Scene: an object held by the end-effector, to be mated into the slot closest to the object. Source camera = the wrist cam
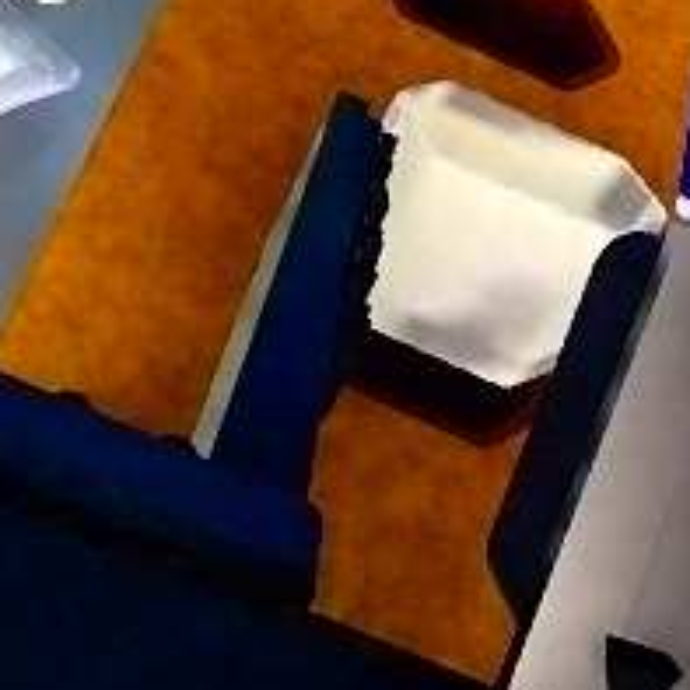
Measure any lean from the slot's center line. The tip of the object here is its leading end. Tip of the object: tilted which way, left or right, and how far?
4° to the left
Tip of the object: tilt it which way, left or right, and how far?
4° to the right
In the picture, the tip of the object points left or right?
left
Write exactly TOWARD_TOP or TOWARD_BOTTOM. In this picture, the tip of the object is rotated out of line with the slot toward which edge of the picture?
TOWARD_BOTTOM
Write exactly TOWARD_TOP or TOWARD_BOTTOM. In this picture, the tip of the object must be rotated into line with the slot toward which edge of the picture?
TOWARD_TOP
